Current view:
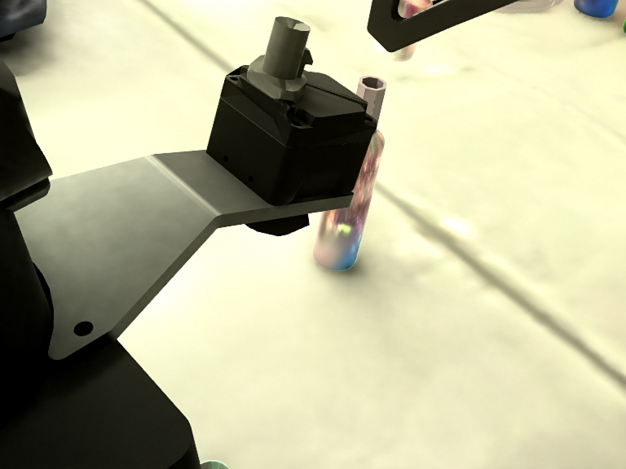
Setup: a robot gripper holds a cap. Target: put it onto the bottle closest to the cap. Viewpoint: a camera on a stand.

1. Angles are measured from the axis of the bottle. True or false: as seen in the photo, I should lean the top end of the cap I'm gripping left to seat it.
True
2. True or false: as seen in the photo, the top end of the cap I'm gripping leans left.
False
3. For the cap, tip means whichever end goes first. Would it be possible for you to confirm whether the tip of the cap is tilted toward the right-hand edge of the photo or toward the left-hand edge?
It is tilted toward the left-hand edge.
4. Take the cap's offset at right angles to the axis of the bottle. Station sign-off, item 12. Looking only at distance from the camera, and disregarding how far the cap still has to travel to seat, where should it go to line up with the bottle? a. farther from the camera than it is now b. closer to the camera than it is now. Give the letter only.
b
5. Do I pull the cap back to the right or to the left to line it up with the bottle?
left
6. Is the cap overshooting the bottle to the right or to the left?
right
